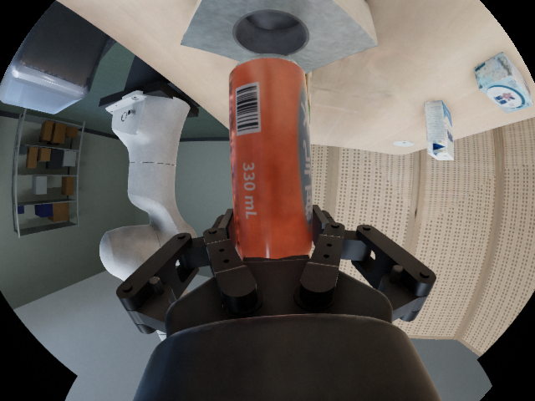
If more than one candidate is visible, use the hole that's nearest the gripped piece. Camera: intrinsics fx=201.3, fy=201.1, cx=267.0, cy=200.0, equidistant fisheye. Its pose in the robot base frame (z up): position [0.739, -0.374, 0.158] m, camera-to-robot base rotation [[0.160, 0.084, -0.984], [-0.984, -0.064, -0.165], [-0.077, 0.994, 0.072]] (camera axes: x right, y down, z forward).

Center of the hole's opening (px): (270, 36)
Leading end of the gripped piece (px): (266, 69)
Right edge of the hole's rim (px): (305, 40)
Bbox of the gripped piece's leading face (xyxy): [233, 52, 298, 82]
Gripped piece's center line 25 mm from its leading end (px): (268, 98)
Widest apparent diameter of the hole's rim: 71 px
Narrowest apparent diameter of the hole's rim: 43 px
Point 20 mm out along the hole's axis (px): (268, 53)
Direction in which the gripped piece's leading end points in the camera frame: [-0.04, -0.99, -0.14]
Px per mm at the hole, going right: 1.2
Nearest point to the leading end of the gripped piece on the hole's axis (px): (267, 69)
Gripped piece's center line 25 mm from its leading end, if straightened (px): (263, 97)
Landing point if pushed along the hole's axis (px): (270, 36)
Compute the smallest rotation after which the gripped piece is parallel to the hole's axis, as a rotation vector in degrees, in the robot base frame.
[-7, 3, 0]
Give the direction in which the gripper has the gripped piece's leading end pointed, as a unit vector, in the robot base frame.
[0.05, 0.13, -0.99]
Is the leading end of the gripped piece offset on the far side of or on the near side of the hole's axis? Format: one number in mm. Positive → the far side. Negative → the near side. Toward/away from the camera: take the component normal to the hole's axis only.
1
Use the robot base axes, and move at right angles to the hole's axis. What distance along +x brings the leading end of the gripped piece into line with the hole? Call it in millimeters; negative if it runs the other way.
1
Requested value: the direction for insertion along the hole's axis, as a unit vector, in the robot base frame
[0.00, 0.00, -1.00]
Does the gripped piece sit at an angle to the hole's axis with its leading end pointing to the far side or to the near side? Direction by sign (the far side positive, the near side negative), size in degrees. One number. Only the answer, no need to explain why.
-4
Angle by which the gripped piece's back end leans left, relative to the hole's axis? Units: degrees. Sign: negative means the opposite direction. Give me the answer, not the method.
-7
